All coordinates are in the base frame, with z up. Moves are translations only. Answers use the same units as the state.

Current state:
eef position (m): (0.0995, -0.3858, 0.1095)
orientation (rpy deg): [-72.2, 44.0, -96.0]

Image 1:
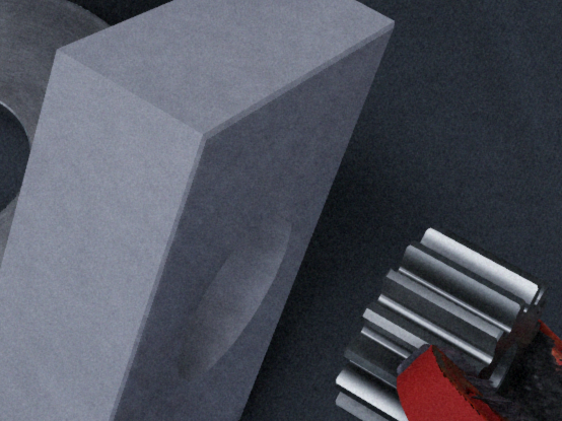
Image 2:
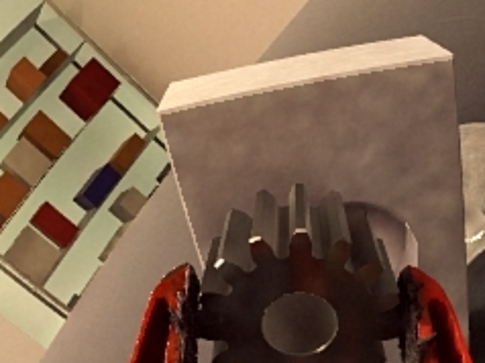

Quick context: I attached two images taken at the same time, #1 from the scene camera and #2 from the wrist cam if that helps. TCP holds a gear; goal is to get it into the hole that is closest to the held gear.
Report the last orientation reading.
[-72.2, 44.0, -96.0]

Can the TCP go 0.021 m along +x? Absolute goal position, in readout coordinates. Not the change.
(0.1205, -0.3858, 0.1095)
